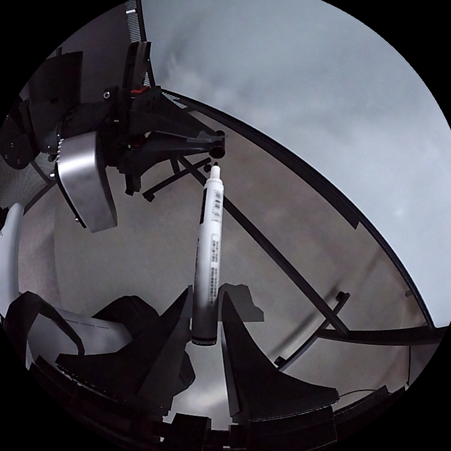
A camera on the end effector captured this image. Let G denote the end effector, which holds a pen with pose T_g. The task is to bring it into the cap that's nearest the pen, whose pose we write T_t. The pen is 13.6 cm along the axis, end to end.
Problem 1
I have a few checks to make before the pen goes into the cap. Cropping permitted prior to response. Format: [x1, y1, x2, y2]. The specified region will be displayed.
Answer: [160, 110, 260, 210]
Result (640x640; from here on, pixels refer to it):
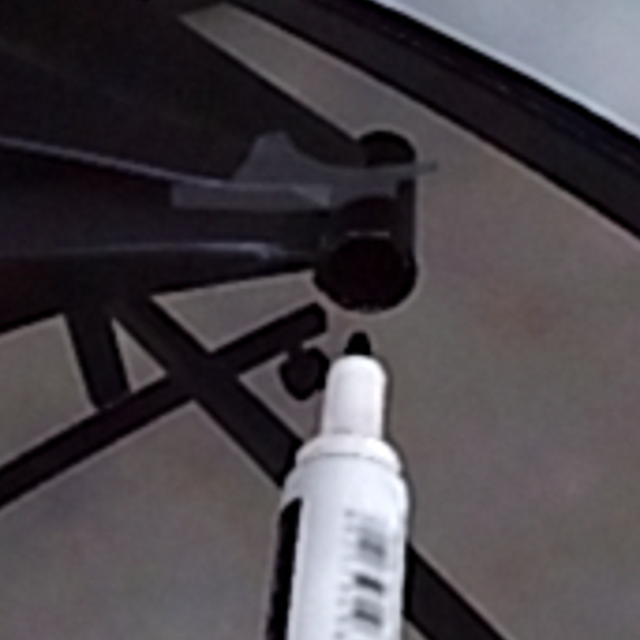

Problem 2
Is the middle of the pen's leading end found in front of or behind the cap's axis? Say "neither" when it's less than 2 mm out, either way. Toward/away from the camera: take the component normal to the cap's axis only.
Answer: behind

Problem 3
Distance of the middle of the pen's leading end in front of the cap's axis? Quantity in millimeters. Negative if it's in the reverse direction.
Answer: -3.2

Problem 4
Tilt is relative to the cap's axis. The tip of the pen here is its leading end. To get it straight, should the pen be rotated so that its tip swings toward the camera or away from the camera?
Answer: Away from the camera
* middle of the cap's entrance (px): (366, 273)
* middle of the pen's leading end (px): (360, 333)
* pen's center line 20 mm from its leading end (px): (349, 447)
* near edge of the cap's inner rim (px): (370, 238)
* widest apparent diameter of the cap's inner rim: 84 px
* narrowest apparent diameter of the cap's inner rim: 68 px
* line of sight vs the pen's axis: 46°
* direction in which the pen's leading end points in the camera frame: [0.04, -0.92, 0.39]
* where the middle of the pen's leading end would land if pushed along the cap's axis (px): (365, 291)
